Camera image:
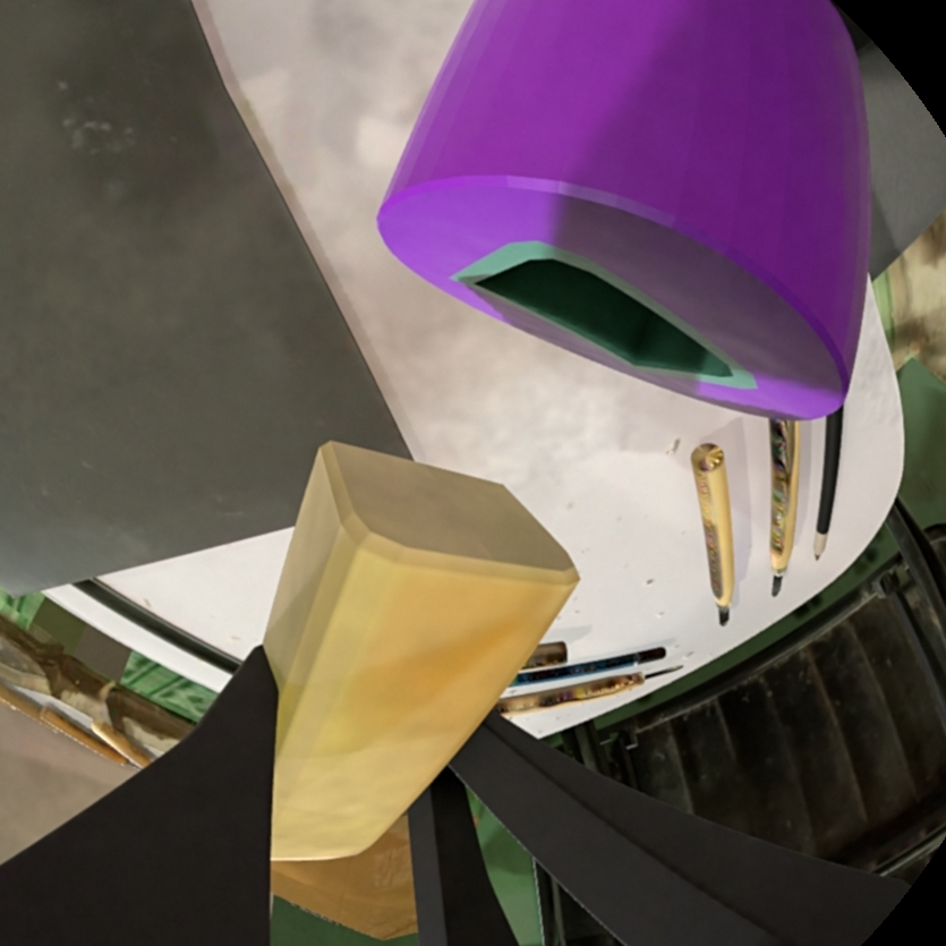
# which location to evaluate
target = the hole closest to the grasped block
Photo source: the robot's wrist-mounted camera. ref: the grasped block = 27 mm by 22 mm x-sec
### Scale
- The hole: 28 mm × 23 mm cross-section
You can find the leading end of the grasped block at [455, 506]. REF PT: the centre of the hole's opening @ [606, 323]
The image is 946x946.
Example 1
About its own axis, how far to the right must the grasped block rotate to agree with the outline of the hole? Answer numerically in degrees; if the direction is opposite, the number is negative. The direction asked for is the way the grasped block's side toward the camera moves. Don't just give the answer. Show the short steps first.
Across its leading end, its midline runs from [334, 479] to [548, 526]
Matched to the hole, that would run from [333, 469] to [557, 536]
So it's rolled about 10° to the right
=> -10
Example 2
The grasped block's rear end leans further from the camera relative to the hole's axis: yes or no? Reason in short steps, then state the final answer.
If it were straight, the grasped block would be seen about 103° from end-on
It's seen about 110° from end-on
Its rear end leans 110 - 103 = 7° further from the camera, so its leading end points nearer to the camera
=> yes
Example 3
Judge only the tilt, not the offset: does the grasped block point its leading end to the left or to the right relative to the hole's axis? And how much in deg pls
3 degrees right
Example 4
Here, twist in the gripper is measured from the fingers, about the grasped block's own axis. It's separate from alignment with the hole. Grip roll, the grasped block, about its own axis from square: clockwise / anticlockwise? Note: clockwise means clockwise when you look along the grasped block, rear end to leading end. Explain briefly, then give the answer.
Across its leading end, its midline runs from [334, 479] to [548, 526]
Square in the fingers, that would run from [333, 471] to [555, 535]
So it's rolled about 8° clockwise
=> clockwise
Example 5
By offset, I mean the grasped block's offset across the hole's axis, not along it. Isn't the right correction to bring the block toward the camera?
No
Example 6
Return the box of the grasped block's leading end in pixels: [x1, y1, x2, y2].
[322, 438, 599, 581]
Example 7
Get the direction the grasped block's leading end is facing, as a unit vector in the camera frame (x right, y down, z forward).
[0.33, -0.87, -0.37]
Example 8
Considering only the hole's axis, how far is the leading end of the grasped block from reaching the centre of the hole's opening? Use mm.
25.7 mm
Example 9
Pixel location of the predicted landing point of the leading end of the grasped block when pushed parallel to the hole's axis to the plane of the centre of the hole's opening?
[540, 279]
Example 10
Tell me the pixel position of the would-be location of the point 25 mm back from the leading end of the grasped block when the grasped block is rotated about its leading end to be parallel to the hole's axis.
[378, 683]
